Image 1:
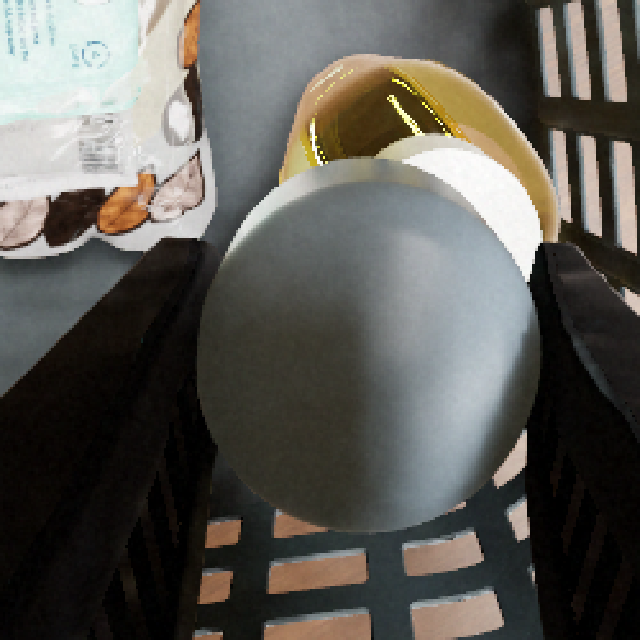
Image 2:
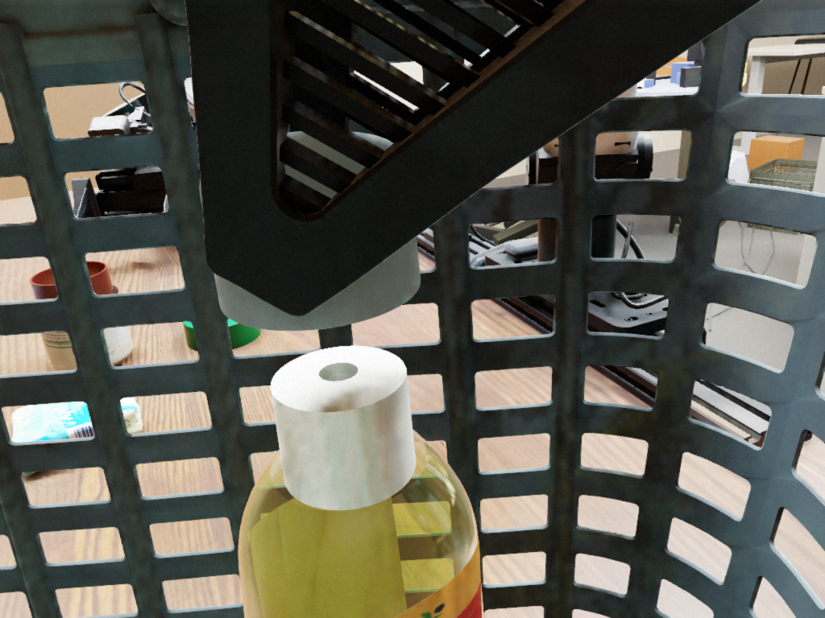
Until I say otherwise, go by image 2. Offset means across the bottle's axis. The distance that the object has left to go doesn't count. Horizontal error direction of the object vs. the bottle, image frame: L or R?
L

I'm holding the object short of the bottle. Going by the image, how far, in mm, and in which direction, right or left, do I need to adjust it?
1 mm, right

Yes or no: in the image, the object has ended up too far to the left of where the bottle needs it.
Yes

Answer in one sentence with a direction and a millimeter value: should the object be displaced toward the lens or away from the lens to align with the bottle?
It should be displaced 13 mm away from the lens.

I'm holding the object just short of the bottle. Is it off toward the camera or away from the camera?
It's off toward the camera.
